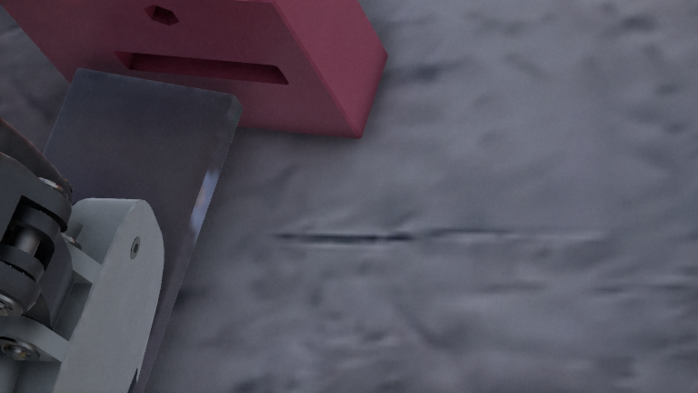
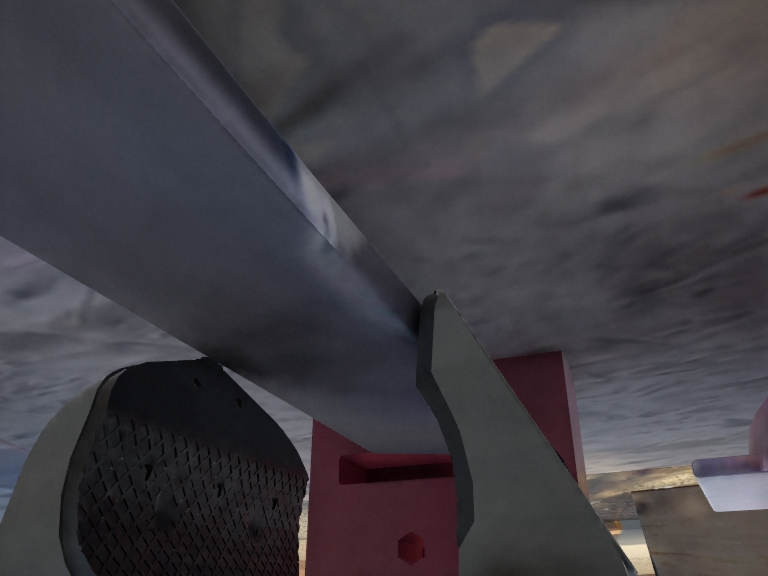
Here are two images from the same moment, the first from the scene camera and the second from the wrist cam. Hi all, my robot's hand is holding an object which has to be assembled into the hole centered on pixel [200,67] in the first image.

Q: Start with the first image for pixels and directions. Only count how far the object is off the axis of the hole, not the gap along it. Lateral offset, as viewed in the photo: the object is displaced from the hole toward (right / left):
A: Left

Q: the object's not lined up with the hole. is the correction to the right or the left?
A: to the right

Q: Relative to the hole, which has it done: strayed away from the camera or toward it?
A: away

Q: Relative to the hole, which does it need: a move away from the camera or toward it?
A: toward

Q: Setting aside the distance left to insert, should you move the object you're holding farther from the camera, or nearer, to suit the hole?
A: Nearer

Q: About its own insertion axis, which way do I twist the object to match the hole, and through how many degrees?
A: Counterclockwise, through 5 degrees.

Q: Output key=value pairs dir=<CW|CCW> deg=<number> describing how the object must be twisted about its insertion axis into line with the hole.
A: dir=CCW deg=5

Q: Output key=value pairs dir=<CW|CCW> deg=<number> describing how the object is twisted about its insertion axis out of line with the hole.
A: dir=CW deg=5
